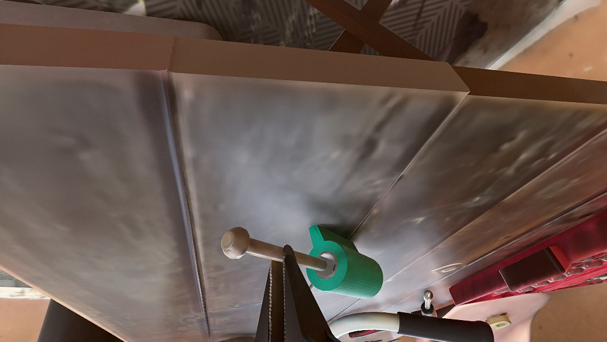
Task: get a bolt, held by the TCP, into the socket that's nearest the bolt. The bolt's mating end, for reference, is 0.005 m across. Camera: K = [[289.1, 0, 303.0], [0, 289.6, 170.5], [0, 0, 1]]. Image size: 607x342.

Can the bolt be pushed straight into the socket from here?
Yes. It's lined up and straight, so push it straight in.
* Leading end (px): x=322, y=265
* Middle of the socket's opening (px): x=325, y=264
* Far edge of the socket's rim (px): x=316, y=261
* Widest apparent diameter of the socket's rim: 23 px
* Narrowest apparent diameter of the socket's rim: 19 px
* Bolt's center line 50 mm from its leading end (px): x=238, y=243
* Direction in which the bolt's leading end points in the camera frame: [0.56, 0.37, 0.74]
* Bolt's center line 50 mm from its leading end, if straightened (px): x=237, y=238
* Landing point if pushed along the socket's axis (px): x=325, y=266
